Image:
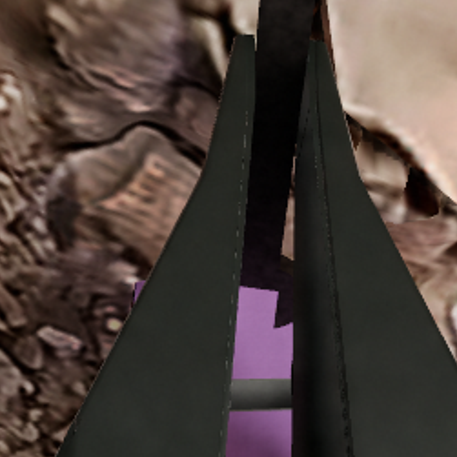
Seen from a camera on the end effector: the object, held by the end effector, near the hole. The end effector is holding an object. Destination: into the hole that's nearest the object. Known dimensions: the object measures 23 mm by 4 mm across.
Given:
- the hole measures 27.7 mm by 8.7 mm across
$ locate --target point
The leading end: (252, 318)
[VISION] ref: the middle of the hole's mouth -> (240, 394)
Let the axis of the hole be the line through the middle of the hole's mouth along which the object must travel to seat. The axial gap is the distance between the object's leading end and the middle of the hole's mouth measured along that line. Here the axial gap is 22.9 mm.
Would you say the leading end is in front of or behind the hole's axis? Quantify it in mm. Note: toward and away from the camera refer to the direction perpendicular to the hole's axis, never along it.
0 mm
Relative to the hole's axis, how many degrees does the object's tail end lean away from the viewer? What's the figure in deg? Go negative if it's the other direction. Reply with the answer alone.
-13
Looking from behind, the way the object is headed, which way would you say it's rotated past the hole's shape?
Clockwise.
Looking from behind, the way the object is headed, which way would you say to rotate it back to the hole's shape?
Counterclockwise.
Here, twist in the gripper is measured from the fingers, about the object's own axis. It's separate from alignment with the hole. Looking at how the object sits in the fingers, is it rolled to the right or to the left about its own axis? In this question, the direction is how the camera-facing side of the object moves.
left
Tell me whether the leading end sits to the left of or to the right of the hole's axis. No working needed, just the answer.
right
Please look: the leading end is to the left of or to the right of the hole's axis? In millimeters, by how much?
2 mm right
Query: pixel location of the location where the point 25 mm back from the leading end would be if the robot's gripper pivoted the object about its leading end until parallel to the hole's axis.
(254, 226)
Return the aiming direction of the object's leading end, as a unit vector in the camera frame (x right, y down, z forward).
[-0.07, 0.82, 0.57]
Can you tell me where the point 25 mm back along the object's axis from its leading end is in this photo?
(260, 245)
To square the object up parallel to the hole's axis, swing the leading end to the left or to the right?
right
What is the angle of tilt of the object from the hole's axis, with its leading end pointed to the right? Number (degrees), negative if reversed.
-3
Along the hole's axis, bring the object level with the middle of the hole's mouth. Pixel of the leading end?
(250, 394)
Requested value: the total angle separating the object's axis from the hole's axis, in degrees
14
